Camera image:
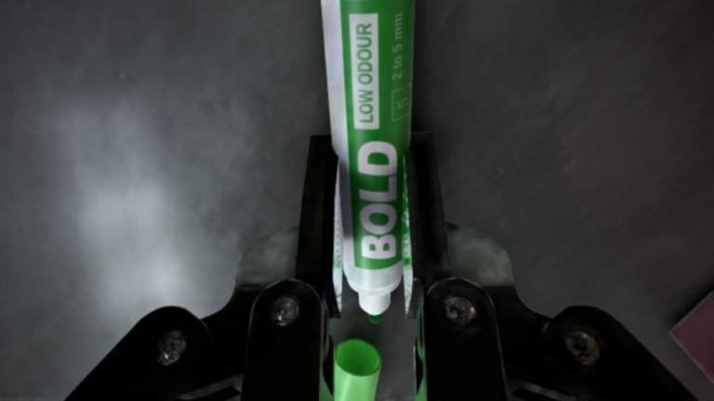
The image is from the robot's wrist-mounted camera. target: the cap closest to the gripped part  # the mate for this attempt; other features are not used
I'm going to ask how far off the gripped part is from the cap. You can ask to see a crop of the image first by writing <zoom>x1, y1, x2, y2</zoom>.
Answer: <zoom>290, 200, 470, 380</zoom>
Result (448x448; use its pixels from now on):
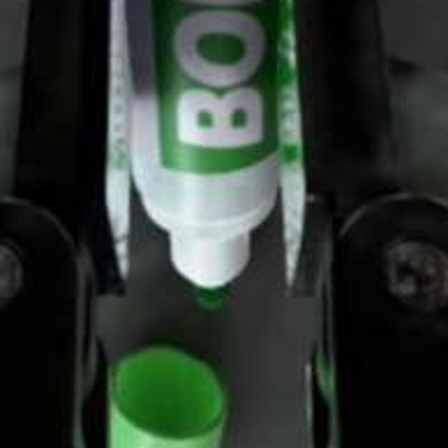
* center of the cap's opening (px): [169, 390]
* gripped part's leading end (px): [211, 304]
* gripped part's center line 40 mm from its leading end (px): [205, 44]
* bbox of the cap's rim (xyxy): [115, 349, 222, 435]
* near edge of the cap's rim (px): [157, 432]
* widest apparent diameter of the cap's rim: 109 px
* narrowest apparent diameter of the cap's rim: 82 px
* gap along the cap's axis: 12 mm
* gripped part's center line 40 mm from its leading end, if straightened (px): [286, 25]
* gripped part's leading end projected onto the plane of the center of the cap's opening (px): [192, 375]
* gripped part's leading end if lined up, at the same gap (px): [187, 318]
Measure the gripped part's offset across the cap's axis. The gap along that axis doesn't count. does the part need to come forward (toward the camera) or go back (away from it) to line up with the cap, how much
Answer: forward, 4 mm
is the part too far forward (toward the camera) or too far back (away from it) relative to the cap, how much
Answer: too far back, 4 mm
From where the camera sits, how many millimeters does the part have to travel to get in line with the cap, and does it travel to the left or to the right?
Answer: 2 mm, to the left
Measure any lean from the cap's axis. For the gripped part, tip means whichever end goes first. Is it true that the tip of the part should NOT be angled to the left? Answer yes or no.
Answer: no
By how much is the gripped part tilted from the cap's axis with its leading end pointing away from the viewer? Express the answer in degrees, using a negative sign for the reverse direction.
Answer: 9
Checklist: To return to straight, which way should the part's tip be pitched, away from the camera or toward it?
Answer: The tip should be pitched 9° toward the camera.
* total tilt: 14°
